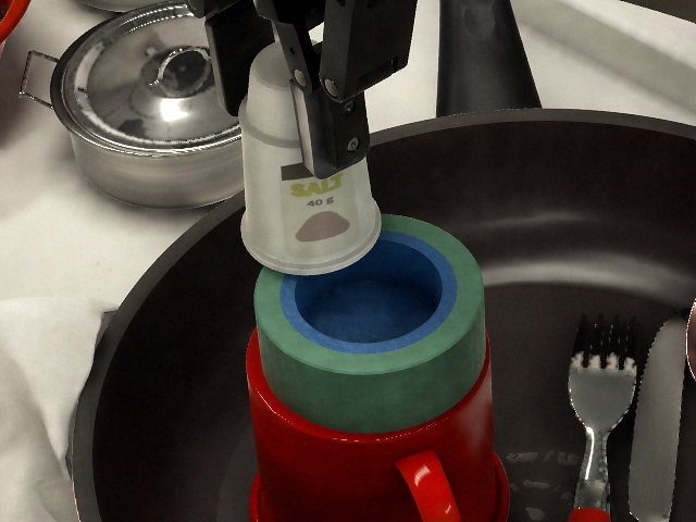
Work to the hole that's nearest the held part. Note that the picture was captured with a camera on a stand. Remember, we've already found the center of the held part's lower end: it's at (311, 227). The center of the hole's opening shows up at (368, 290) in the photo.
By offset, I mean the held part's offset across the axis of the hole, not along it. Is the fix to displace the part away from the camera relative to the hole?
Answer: No
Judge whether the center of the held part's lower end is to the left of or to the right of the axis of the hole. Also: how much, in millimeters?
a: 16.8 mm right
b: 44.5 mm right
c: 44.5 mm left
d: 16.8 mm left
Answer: d
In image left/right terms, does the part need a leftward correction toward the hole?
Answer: No
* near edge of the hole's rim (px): (373, 342)
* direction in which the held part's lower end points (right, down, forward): [0.07, 0.73, 0.68]
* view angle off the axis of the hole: 46°
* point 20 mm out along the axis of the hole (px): (364, 245)
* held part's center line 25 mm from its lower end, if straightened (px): (305, 171)
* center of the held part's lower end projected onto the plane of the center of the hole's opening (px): (311, 230)
